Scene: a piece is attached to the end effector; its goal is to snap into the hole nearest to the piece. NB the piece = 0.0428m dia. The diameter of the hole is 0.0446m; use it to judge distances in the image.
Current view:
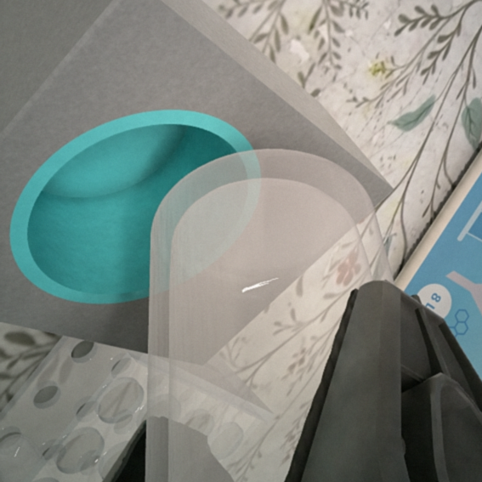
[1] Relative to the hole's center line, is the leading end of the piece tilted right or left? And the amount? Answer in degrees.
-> Right, 19.8 degrees
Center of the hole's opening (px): (145, 217)
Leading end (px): (262, 218)
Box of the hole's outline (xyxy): [27, 124, 247, 294]
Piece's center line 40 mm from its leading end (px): (285, 411)
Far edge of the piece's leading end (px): (285, 274)
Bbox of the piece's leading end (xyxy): [159, 143, 363, 278]
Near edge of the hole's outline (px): (94, 143)
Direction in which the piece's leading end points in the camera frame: [-0.10, -0.76, 0.64]
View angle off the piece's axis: 49.5 degrees
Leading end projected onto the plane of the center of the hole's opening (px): (239, 182)
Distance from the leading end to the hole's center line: 20.4 mm
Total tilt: 20.2 degrees
